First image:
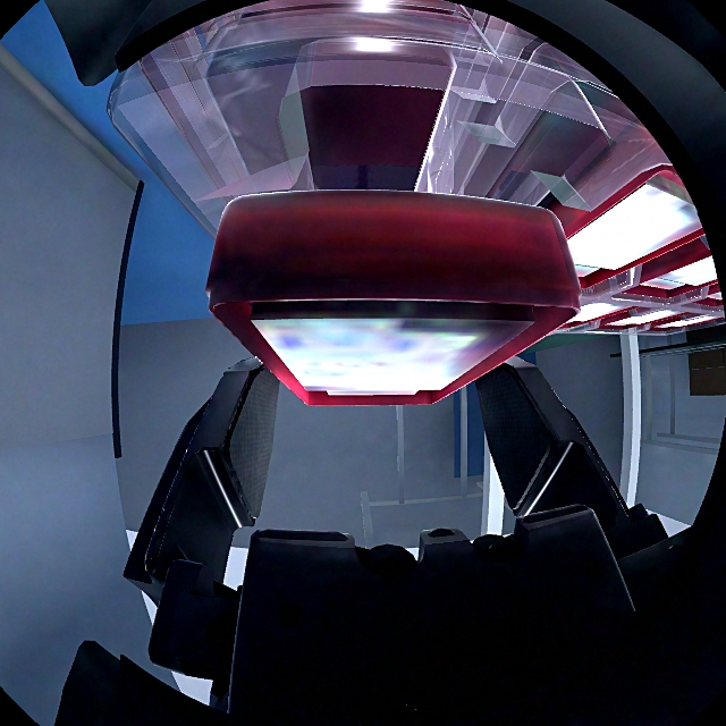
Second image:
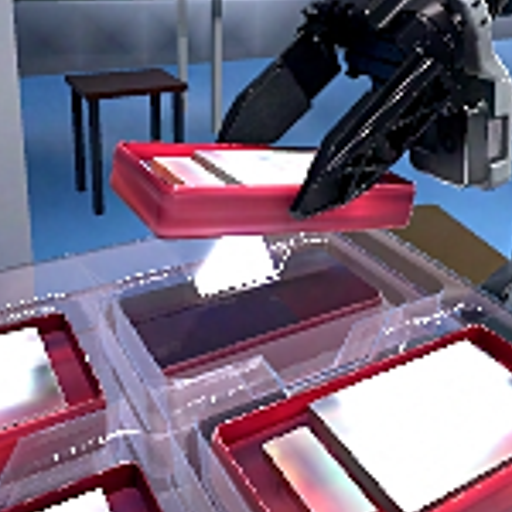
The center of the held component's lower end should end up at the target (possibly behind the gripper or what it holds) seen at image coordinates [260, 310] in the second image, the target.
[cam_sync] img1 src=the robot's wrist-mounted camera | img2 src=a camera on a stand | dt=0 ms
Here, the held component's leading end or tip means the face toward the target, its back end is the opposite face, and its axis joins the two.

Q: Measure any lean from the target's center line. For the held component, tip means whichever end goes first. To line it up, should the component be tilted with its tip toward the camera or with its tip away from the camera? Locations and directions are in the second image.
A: Tilt it 5.9° with its tip away from the camera.
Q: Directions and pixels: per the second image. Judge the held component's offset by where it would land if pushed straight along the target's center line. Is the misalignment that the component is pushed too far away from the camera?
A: No
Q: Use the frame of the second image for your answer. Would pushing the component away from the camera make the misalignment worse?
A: No
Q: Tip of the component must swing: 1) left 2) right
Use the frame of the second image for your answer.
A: 2
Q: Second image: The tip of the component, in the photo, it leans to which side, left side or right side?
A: left
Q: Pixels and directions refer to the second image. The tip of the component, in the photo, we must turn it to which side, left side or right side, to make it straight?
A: right
